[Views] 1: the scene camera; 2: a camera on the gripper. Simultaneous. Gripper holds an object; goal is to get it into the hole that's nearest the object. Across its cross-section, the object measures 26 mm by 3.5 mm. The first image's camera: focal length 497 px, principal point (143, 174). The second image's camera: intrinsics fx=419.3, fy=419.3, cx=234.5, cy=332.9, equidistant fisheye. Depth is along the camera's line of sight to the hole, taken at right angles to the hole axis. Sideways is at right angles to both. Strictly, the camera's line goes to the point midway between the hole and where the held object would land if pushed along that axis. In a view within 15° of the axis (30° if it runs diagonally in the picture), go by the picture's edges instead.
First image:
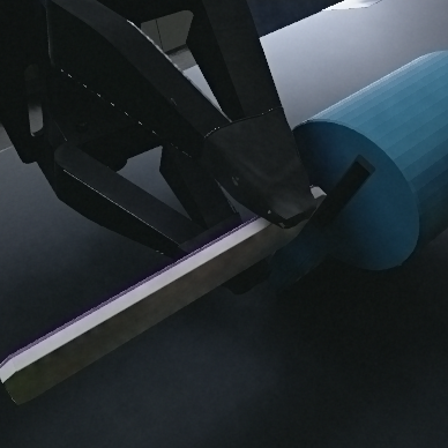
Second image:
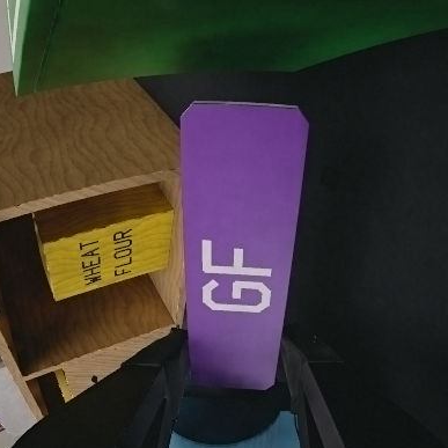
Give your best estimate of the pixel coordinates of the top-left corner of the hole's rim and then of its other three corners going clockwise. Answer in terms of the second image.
(178, 385), (258, 389), (258, 399), (176, 395)
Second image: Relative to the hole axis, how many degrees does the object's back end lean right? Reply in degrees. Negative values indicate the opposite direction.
1
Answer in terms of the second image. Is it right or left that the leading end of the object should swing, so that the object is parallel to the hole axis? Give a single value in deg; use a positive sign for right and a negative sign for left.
1
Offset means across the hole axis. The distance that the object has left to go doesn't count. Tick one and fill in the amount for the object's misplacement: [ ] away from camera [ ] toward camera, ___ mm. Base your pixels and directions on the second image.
Toward camera, 2.8 mm
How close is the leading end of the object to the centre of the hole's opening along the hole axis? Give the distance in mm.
7.0 mm
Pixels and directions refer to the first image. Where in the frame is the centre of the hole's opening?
(339, 197)
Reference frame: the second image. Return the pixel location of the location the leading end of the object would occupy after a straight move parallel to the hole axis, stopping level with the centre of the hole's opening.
(232, 399)
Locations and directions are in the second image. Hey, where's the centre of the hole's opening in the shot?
(217, 392)
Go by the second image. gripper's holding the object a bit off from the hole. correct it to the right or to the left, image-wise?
to the left
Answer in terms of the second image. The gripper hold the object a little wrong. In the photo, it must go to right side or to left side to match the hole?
Left side
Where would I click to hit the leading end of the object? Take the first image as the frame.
(306, 212)
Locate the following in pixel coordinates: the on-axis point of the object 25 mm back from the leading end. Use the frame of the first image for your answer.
(233, 255)
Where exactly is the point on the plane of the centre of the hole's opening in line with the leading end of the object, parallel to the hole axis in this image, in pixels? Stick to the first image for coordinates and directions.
(324, 200)
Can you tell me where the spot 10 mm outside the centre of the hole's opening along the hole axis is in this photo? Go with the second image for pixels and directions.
(217, 371)
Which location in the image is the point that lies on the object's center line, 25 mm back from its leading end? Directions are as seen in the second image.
(235, 325)
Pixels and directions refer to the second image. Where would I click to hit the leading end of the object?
(232, 384)
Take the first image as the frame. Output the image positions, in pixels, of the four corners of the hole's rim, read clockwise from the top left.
(356, 160), (370, 173), (324, 229), (313, 217)
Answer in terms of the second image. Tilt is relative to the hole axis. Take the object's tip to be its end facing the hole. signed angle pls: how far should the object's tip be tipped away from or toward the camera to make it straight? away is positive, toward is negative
-3°
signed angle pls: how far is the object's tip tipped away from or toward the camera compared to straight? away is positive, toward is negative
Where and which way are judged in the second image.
+3°
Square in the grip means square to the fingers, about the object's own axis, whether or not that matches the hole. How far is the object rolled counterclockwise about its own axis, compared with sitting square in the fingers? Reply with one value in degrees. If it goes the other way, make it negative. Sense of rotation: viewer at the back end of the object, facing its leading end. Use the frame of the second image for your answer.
-1
